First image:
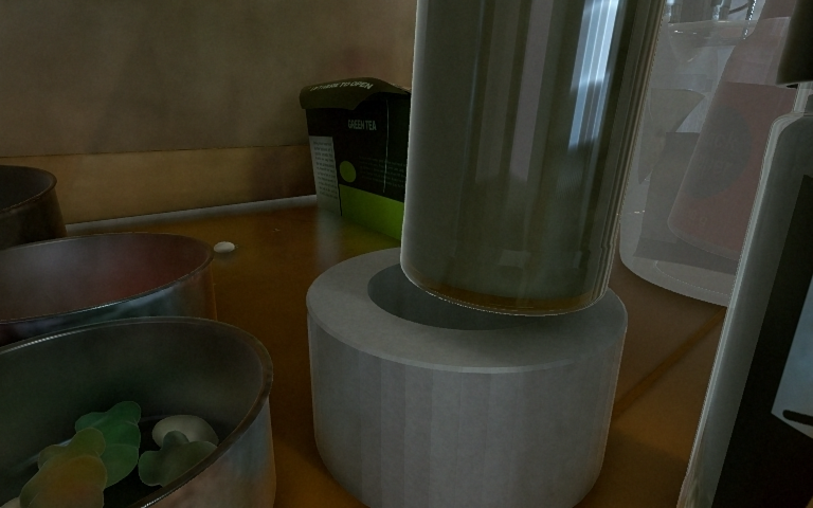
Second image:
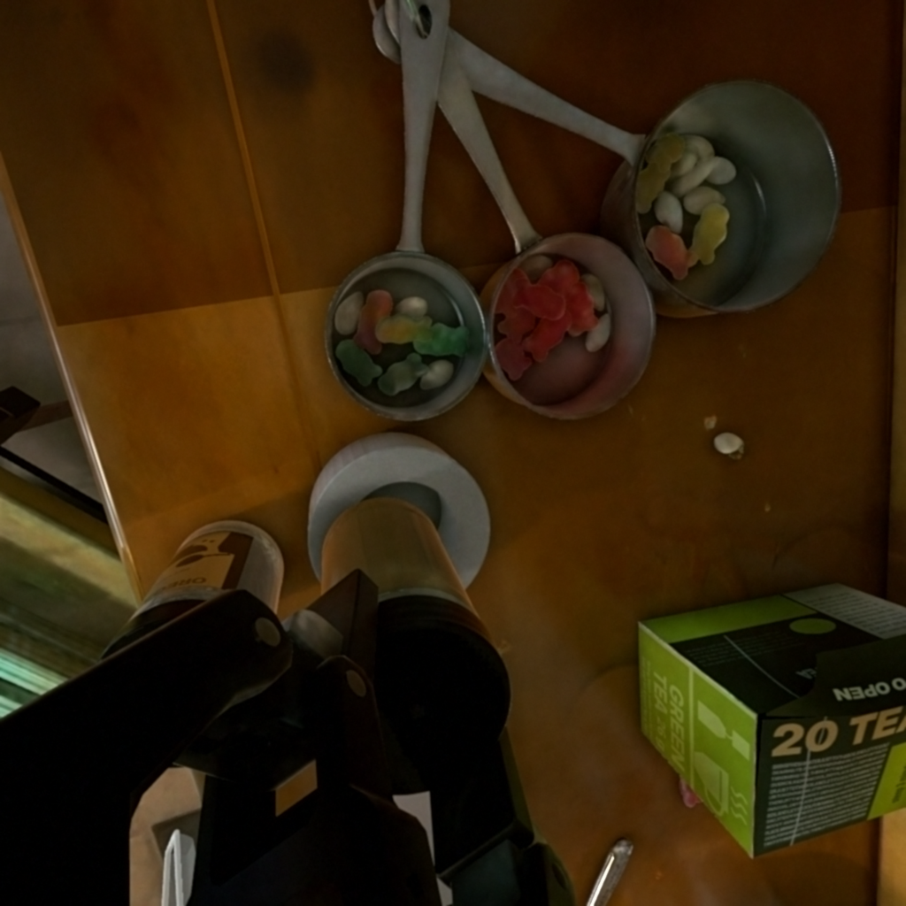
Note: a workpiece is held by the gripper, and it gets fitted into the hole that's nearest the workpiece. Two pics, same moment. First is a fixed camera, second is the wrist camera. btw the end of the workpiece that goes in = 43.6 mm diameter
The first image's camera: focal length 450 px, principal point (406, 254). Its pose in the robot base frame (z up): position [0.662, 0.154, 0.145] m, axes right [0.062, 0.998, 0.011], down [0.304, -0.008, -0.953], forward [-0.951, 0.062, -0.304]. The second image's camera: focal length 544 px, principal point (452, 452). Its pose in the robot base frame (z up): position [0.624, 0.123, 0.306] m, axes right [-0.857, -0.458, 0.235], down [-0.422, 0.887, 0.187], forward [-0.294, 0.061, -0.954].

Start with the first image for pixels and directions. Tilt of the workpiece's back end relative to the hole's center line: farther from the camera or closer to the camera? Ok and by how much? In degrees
Farther, 1 deg
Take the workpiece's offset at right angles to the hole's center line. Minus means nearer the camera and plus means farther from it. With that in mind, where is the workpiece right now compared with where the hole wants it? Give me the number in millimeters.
-4.5 mm
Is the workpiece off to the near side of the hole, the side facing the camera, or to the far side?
near
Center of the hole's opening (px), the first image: (461, 286)
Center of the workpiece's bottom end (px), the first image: (498, 276)
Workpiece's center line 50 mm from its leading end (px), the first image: (531, 26)
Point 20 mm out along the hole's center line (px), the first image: (465, 203)
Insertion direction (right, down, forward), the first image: [-0.01, 0.95, 0.30]
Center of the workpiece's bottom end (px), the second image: (381, 550)
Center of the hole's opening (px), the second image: (402, 536)
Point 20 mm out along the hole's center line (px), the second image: (411, 555)
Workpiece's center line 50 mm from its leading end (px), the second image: (396, 620)
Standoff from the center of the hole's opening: 4.8 mm
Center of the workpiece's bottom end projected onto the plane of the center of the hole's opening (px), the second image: (380, 546)
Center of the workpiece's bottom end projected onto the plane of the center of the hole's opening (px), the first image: (496, 296)
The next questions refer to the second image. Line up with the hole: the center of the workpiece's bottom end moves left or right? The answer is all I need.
Right
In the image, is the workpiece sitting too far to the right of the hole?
No
